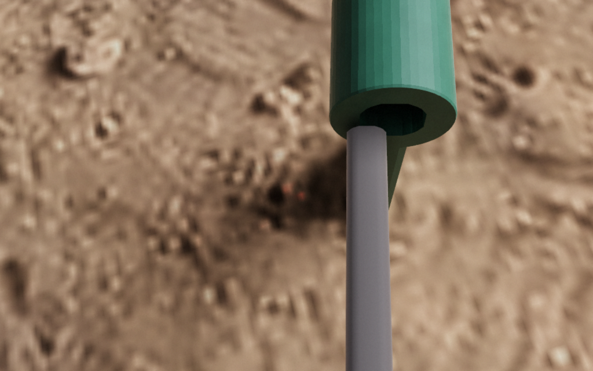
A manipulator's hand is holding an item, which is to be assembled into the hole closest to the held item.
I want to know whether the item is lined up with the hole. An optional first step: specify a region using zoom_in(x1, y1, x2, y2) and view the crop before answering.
zoom_in(250, 70, 460, 280)
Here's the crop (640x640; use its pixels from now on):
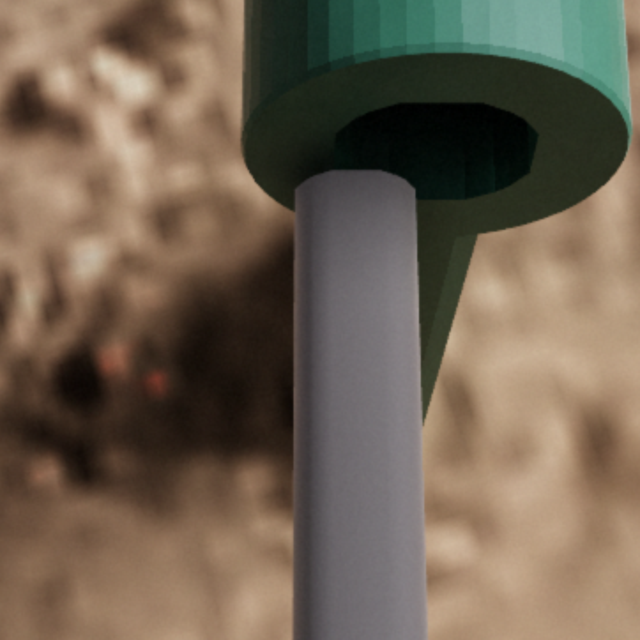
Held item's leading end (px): [354, 202]
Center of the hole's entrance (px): [433, 153]
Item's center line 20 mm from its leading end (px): [356, 434]
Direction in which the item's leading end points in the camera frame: [0.04, -0.89, 0.45]
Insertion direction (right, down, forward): [0.04, -0.92, 0.39]
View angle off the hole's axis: 61°
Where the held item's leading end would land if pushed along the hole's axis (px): [354, 186]
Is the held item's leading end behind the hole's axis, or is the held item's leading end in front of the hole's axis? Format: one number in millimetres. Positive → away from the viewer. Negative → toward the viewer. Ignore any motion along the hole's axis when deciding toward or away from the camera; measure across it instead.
5
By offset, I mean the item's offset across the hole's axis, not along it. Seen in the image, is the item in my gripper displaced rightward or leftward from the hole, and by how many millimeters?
Leftward, 6 mm
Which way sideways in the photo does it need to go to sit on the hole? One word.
right
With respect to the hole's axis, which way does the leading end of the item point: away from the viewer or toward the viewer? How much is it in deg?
4° away
